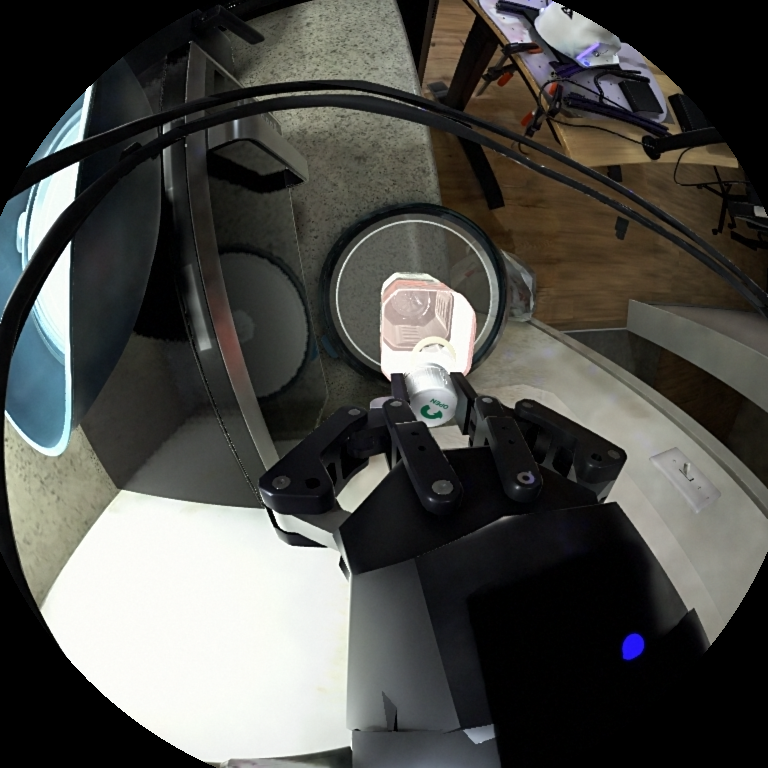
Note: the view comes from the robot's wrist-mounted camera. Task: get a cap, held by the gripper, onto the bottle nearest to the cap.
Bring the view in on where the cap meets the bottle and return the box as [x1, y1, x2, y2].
[380, 330, 490, 440]
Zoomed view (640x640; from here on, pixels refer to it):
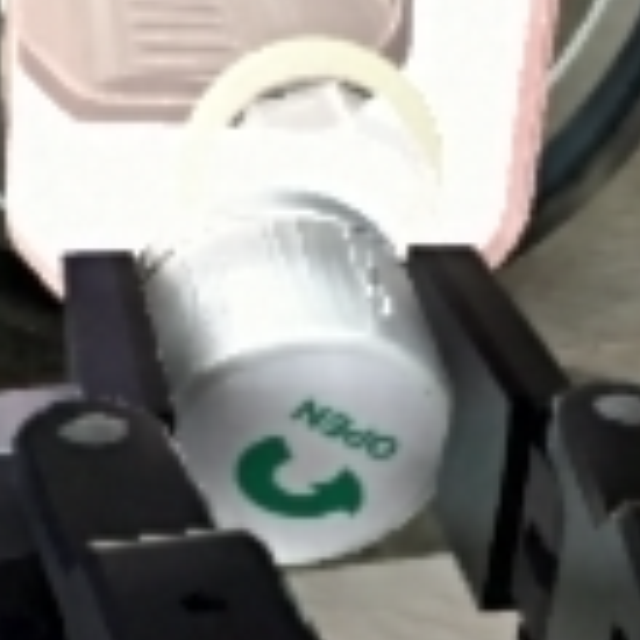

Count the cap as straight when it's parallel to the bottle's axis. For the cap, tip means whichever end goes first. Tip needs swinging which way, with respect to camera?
Away from the camera.

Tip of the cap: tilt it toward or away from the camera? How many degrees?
Away, 13°

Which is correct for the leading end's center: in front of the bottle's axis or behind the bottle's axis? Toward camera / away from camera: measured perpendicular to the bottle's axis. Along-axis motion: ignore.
behind
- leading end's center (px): [259, 309]
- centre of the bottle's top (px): [341, 244]
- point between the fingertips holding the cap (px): [264, 335]
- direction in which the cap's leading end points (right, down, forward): [-0.04, -0.61, 0.79]
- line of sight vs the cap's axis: 39°
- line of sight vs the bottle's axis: 25°
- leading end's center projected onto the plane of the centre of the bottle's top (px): [252, 283]
